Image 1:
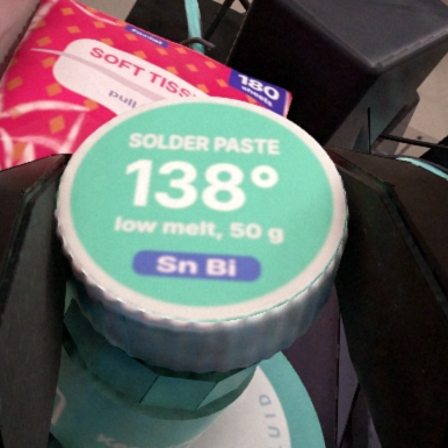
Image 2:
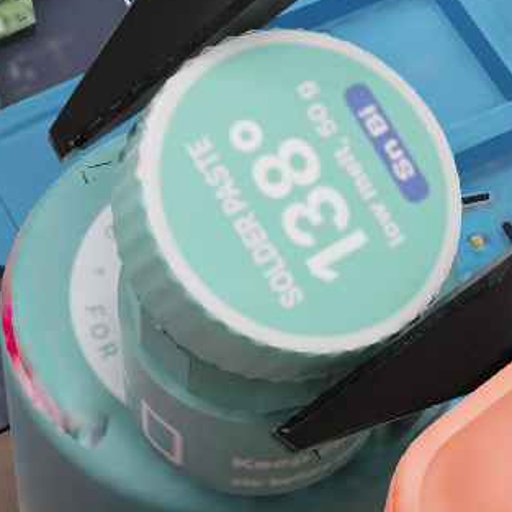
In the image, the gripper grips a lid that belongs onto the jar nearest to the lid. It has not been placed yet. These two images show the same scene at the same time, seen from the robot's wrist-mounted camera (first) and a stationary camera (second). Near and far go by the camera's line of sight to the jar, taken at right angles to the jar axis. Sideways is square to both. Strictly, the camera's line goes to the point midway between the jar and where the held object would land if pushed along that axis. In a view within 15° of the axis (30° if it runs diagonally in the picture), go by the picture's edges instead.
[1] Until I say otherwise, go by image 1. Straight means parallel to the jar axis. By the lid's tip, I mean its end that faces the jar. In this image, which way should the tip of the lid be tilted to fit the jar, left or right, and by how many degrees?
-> Left, 17 degrees

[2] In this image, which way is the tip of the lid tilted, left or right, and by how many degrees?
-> Right, 17 degrees

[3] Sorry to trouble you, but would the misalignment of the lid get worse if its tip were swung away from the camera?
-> Yes

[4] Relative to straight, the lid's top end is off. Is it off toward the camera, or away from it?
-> toward
